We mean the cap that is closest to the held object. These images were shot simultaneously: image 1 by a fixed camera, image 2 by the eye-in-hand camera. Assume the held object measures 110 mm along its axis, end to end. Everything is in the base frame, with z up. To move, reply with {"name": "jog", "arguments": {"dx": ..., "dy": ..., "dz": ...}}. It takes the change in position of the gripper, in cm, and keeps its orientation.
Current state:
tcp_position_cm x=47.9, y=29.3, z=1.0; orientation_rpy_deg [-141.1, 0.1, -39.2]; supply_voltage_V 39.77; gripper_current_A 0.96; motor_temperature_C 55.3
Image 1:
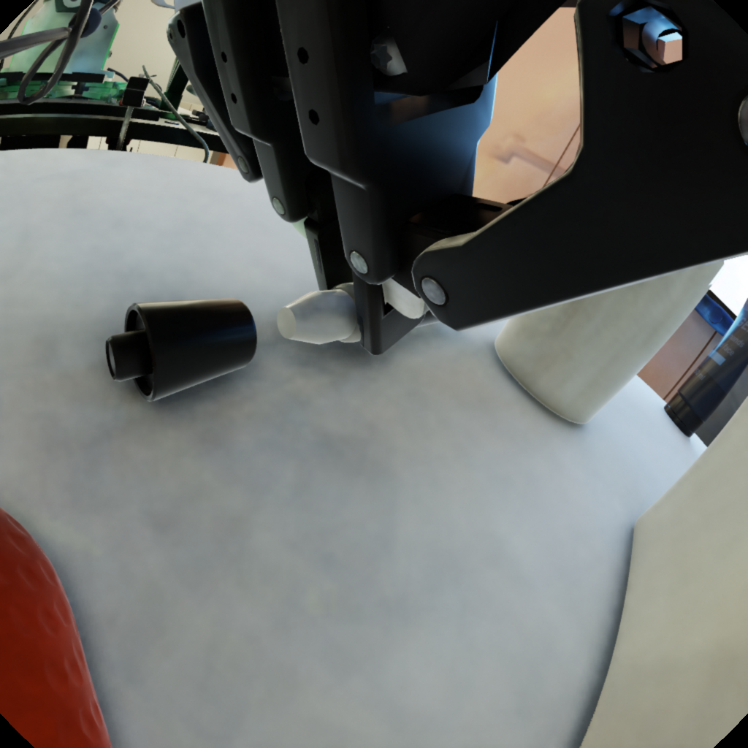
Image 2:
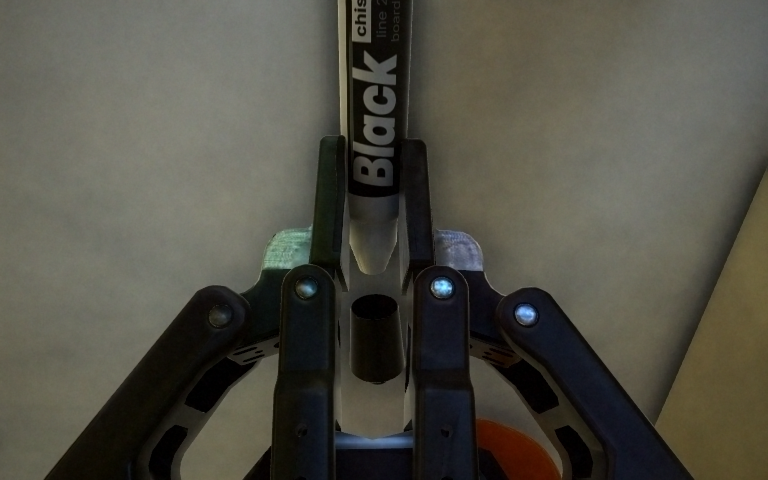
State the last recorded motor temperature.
55.3 C

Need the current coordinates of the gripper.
x=47.9, y=29.3, z=1.0
